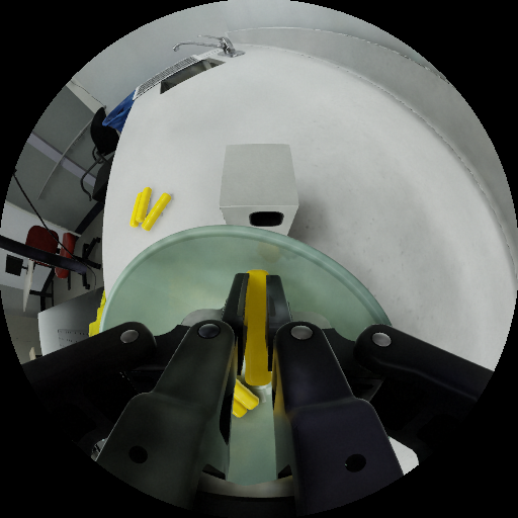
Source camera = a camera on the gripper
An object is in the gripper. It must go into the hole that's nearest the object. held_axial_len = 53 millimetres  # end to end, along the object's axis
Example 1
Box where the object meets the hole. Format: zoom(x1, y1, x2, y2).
zoom(170, 170, 380, 380)
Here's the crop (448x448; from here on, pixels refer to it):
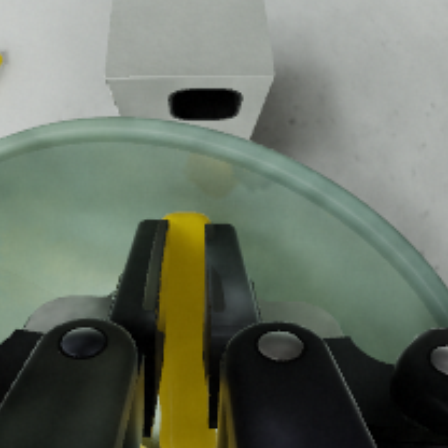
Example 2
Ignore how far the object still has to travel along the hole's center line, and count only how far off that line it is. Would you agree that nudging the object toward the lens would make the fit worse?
Yes
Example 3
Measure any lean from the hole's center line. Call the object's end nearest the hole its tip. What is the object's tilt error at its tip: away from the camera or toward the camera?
The tip is off by 8° away from the camera.
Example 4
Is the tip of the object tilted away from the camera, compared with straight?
Yes
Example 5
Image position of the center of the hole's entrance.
(205, 105)
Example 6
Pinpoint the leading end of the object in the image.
(185, 216)
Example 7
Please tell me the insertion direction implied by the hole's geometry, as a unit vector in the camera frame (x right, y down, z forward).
[-0.02, -0.97, 0.23]
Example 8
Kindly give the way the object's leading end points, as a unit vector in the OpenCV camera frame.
[-0.01, -0.93, 0.37]
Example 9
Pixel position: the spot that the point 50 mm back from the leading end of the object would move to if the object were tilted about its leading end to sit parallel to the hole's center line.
(188, 432)
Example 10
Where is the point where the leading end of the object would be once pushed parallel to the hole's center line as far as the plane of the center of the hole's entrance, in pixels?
(183, 96)
